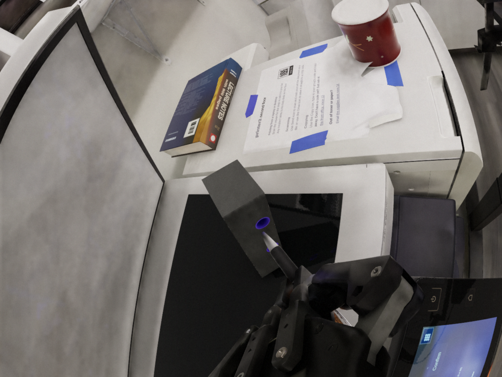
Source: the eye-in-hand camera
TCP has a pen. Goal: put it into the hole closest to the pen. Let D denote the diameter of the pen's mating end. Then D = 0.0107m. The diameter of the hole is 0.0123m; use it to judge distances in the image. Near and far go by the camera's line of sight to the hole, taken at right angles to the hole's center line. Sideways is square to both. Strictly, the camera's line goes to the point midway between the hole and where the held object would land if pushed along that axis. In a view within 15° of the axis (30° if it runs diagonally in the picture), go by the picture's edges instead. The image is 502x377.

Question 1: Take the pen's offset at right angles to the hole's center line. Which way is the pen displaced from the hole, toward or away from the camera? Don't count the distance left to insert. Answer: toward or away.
away
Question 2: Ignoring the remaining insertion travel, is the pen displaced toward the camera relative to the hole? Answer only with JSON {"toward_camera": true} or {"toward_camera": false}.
{"toward_camera": false}
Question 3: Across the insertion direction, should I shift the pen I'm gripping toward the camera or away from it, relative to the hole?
I should shift it toward the camera.
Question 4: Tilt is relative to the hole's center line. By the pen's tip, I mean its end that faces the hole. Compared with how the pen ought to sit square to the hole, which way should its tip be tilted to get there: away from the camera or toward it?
Away from the camera
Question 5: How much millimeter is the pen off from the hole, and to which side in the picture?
5 mm to the left
